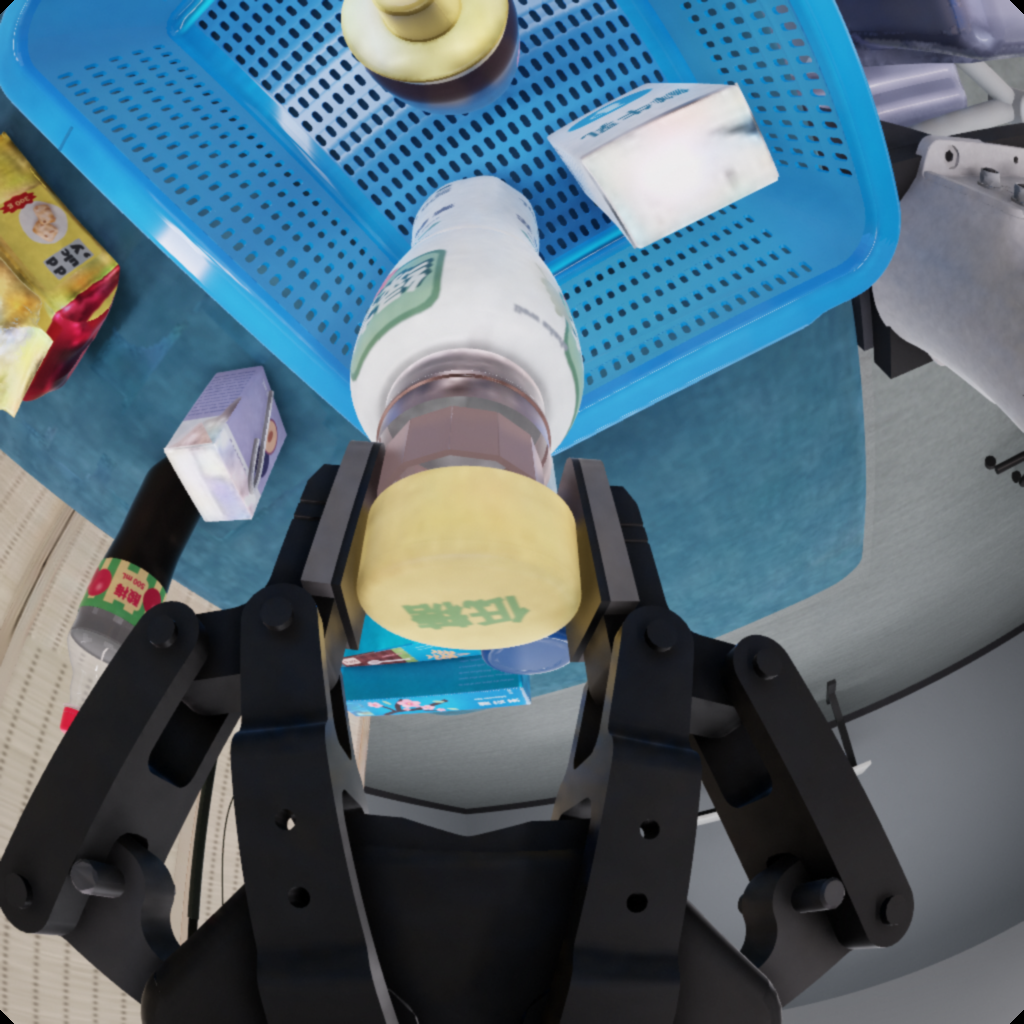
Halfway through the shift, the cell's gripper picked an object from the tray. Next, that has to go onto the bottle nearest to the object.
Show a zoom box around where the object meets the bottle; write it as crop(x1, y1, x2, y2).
crop(290, 320, 630, 660)
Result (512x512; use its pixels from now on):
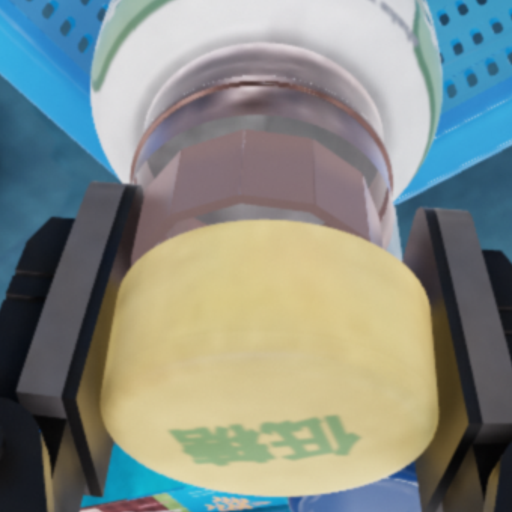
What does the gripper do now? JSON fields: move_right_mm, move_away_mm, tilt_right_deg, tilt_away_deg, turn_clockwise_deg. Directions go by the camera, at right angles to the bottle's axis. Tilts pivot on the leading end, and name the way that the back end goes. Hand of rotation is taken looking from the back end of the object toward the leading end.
{"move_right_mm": -2.2, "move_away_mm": -0.3, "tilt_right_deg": 1, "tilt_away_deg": -6, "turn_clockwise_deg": 0}
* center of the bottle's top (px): (257, 294)
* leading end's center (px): (272, 322)
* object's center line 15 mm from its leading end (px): (268, 427)
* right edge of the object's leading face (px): (427, 329)
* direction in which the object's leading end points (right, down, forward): [-0.01, -0.80, 0.59]
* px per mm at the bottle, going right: 7.5
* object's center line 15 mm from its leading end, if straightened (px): (271, 421)
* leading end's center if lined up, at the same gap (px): (256, 320)
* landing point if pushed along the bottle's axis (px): (273, 296)
